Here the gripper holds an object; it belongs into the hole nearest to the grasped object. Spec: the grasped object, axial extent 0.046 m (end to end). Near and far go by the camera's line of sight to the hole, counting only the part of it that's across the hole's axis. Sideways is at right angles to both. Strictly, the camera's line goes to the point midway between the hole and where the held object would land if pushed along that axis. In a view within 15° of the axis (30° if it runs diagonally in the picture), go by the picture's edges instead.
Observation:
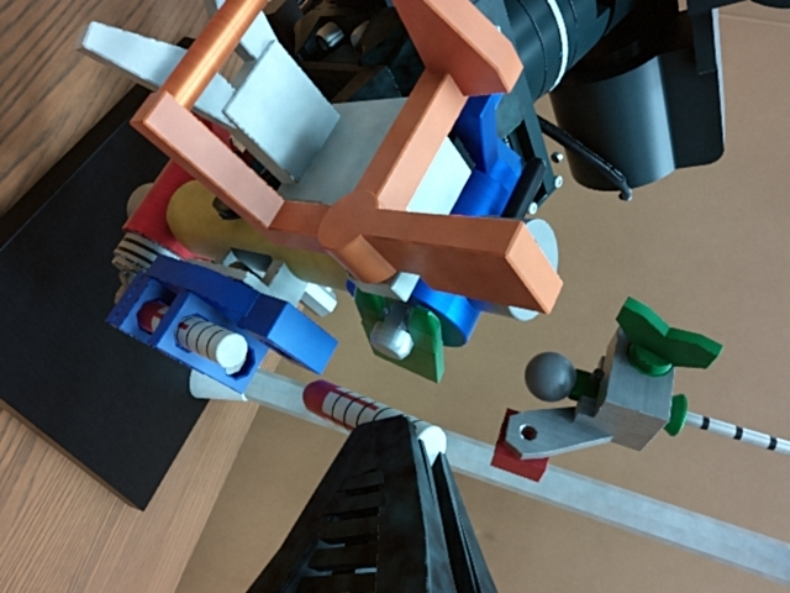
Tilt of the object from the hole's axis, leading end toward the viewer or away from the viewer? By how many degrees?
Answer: 11.7 deg away
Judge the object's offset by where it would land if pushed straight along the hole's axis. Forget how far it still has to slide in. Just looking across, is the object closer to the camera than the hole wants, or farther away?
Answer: closer
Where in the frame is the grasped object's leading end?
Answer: (312, 393)
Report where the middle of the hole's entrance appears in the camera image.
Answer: (240, 362)
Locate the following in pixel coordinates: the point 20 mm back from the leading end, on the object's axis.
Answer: (356, 414)
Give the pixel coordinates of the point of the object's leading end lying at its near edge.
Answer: (301, 388)
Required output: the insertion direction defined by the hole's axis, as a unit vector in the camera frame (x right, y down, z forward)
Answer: [-0.75, -0.19, 0.63]
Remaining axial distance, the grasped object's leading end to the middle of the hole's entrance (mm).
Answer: 34.7 mm
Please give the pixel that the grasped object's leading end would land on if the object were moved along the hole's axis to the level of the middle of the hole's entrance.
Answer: (236, 359)
